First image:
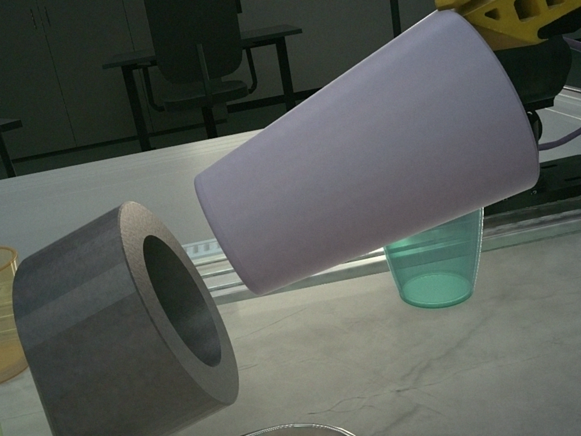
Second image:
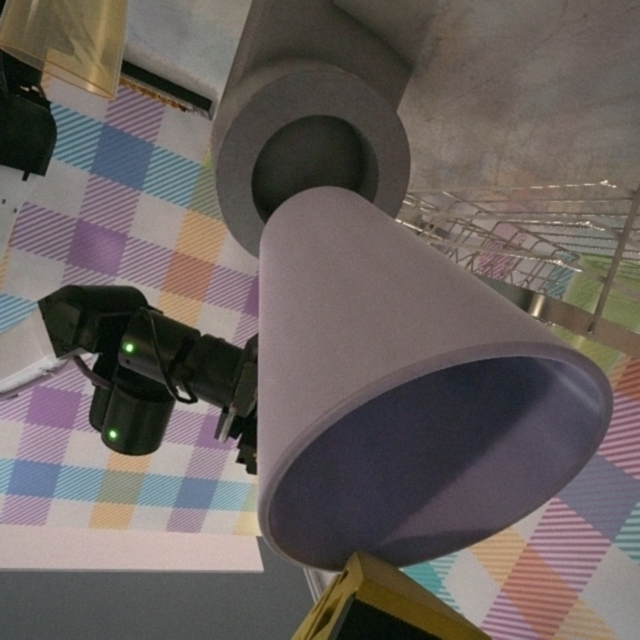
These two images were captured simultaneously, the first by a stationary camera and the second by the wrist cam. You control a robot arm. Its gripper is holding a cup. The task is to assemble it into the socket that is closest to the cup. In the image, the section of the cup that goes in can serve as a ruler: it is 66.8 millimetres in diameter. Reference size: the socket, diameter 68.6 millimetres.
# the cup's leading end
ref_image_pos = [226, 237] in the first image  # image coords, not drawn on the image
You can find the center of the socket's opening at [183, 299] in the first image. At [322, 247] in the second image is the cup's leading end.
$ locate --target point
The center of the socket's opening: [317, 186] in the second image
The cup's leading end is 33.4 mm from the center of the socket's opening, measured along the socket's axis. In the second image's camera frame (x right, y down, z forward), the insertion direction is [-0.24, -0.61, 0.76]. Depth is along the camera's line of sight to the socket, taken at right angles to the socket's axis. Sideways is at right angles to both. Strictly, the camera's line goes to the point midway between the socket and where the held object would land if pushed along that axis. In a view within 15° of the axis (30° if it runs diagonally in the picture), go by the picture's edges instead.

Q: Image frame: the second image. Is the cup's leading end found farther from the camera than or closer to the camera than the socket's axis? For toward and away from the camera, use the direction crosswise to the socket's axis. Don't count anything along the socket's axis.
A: Farther
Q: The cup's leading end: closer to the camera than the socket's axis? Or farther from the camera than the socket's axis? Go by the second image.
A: Farther
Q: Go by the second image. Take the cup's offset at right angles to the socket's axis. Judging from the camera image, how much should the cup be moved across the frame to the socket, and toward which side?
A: 13.1 mm toward the right
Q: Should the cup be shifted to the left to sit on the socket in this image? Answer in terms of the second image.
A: No
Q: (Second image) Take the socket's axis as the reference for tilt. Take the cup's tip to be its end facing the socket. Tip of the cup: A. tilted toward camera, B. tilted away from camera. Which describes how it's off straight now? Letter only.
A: B
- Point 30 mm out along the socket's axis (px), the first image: [239, 269]
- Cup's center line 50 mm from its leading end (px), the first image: [324, 184]
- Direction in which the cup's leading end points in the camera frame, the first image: [-0.88, 0.47, 0.04]
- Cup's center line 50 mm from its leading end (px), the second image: [350, 304]
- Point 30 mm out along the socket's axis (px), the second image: [331, 209]
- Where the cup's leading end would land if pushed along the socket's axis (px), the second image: [307, 218]
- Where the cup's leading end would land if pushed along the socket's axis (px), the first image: [162, 272]
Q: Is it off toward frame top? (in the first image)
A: Yes
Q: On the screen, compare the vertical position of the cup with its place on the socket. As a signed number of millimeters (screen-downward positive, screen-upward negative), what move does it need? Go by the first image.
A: +15.9 mm
